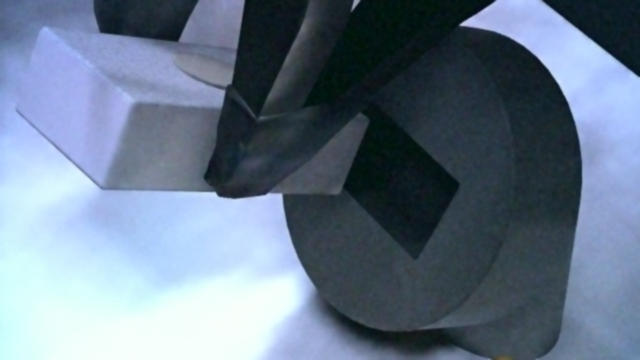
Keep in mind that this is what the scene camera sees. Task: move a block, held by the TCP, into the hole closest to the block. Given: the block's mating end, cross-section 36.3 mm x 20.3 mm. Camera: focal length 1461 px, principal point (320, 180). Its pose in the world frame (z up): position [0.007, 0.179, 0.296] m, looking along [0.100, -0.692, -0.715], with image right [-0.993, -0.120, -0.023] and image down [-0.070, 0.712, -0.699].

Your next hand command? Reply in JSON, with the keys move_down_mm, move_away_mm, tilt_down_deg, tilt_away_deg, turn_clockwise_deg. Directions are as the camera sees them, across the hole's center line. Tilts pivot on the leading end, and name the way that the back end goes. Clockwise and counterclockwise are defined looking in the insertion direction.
{"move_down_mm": 11.3, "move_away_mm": -19.9, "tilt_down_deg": 0, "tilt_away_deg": 0, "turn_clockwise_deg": 7}
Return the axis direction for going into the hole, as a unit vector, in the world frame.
[-0.63, -0.56, -0.54]
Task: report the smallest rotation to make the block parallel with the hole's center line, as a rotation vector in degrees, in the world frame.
[0, 0, 0]
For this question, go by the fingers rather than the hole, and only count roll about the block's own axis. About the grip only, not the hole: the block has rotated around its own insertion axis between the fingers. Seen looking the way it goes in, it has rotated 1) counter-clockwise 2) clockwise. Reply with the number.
1
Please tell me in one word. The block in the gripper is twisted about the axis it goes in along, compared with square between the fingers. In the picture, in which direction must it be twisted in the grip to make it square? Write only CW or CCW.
CW
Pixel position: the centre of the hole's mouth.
(388, 174)
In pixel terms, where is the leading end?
(308, 122)
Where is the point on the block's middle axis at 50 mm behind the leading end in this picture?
(144, 111)
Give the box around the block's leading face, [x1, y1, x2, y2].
[249, 52, 372, 196]
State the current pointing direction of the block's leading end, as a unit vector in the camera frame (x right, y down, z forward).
[0.70, 0.02, 0.71]
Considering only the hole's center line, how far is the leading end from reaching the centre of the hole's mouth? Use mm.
7.1 mm
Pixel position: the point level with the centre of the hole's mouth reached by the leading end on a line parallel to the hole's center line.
(329, 124)
